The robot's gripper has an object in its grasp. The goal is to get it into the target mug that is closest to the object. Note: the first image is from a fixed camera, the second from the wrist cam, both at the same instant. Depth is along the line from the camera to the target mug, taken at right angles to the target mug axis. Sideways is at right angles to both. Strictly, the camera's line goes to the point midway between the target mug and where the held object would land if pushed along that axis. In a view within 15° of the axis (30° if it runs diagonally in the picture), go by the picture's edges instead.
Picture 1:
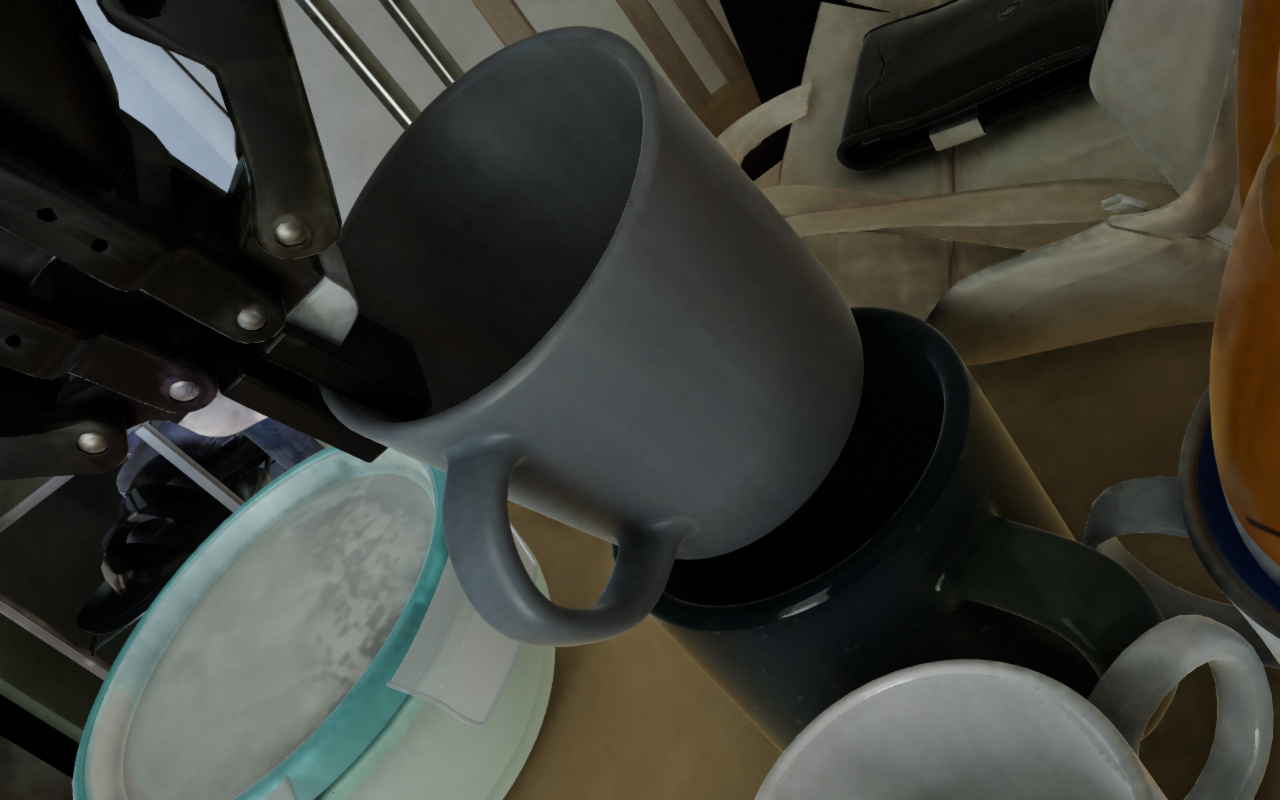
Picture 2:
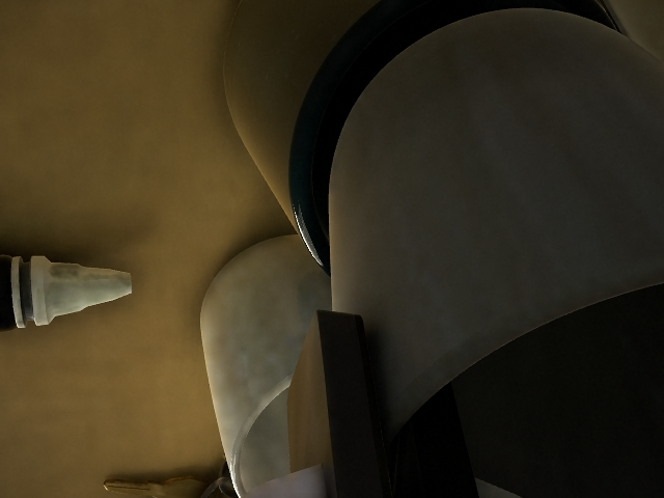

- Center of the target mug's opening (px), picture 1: (773, 450)
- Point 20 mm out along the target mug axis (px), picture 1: (730, 395)
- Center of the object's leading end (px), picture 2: (493, 163)
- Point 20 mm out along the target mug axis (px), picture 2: (512, 192)
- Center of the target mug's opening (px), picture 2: (473, 160)
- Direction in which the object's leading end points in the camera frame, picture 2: [-0.10, -0.64, 0.76]
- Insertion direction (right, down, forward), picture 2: [-0.30, -0.47, 0.83]
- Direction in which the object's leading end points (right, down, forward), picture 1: [0.62, 0.42, 0.67]
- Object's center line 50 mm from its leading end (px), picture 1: (583, 306)
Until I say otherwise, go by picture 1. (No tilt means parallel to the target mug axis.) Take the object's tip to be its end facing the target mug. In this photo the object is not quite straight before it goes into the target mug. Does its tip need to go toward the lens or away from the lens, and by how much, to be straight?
Toward the lens, 12°
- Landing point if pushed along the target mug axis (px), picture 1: (754, 448)
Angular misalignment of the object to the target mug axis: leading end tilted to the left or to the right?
Right
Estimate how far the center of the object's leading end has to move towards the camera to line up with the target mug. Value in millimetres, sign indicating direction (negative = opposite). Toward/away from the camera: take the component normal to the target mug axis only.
5
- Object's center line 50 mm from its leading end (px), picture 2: (567, 316)
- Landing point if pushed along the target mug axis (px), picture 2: (464, 141)
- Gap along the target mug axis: 15 mm
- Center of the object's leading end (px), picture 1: (722, 408)
